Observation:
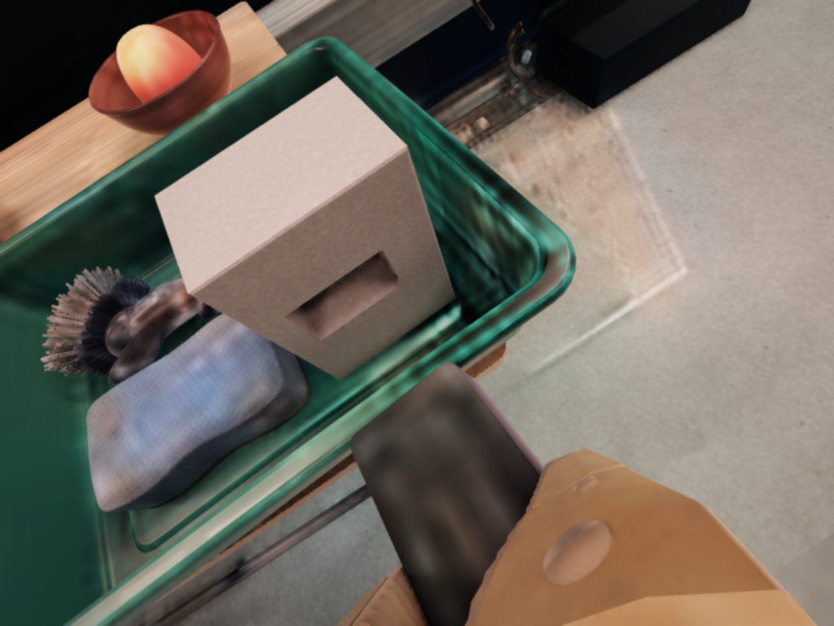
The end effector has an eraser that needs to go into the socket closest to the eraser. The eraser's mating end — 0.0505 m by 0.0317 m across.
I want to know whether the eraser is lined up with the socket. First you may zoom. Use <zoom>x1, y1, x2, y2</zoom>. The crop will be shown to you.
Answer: <zoom>230, 206, 650, 626</zoom>
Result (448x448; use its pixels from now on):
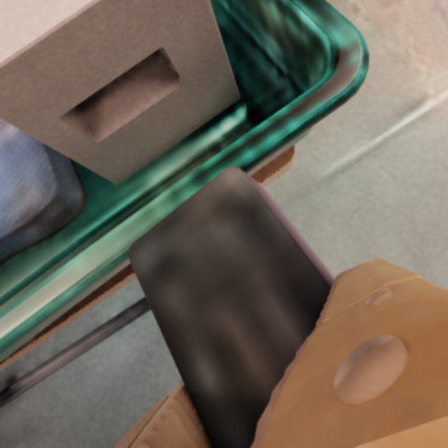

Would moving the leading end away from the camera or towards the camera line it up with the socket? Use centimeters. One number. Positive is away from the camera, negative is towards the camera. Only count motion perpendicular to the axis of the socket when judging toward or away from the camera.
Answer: -0.25

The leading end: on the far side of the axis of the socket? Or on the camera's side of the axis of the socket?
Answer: Far side

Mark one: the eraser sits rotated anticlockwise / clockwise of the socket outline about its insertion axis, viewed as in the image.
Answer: anticlockwise

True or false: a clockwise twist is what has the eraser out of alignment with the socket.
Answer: False

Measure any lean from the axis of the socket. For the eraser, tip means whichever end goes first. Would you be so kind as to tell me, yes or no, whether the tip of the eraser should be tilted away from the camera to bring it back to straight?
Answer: No

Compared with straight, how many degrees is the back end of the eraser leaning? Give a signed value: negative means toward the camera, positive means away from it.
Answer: -7.2°

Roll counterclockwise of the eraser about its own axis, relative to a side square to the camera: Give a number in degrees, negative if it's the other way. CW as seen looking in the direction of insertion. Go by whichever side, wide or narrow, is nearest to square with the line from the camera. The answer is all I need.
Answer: 15.9

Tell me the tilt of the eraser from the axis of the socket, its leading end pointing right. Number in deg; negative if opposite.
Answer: 1.4

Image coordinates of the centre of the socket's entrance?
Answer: [126, 99]

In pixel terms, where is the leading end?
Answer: [197, 213]

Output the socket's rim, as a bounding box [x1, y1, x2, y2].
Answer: [58, 46, 184, 144]

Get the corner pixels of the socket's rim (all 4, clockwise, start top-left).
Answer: [58, 118], [162, 46], [184, 83], [95, 144]

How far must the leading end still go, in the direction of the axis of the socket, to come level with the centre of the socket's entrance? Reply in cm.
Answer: 5.96 cm

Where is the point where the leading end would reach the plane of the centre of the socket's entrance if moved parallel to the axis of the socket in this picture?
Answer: [127, 102]

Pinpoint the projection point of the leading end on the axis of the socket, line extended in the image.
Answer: [197, 211]
